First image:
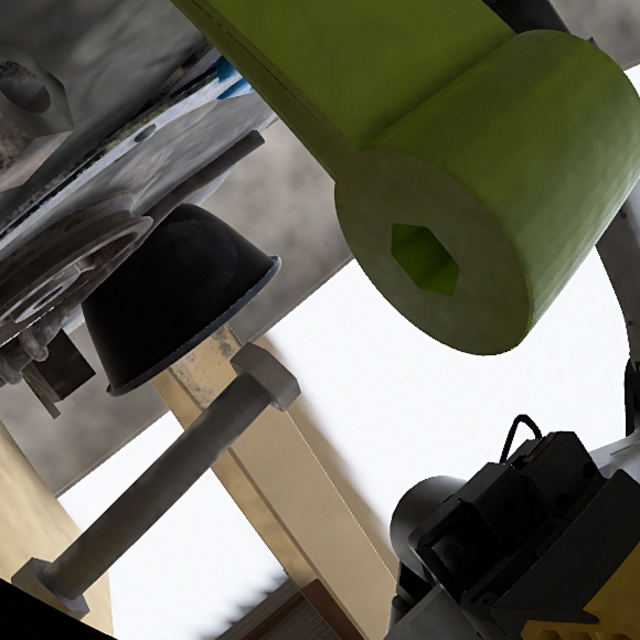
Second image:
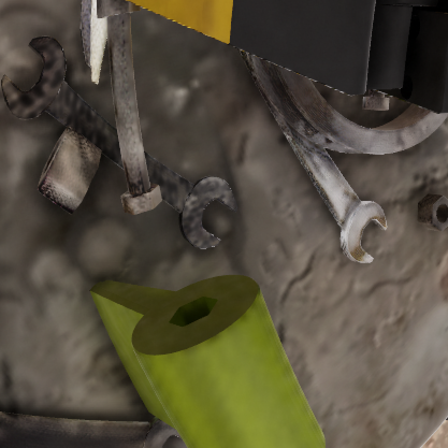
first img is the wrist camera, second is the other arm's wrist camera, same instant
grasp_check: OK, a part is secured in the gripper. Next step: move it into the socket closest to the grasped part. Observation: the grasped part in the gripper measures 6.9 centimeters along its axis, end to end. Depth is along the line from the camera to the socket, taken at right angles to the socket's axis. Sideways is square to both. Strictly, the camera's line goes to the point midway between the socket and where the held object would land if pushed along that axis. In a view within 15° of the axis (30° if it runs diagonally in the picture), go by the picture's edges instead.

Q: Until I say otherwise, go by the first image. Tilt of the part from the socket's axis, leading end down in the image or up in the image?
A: Up

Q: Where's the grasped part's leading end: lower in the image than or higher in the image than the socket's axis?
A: Higher

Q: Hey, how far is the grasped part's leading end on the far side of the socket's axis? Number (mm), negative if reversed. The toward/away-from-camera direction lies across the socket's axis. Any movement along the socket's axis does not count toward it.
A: 2.3
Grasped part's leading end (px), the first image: (274, 367)
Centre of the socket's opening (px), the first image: (423, 260)
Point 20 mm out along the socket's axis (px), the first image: (336, 340)
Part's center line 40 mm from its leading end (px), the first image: (81, 565)
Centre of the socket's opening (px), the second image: (193, 311)
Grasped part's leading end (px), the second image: (143, 206)
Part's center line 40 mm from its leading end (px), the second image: (119, 34)
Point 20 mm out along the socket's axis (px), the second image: (166, 237)
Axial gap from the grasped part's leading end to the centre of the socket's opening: 29.1 mm
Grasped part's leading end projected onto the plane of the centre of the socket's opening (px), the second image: (181, 314)
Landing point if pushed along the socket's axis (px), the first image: (405, 251)

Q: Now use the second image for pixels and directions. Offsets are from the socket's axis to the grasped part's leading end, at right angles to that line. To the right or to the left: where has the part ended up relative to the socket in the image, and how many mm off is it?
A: To the left, 3.5 mm

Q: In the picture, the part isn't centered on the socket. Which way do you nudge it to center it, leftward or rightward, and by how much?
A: Rightward, 3.5 mm
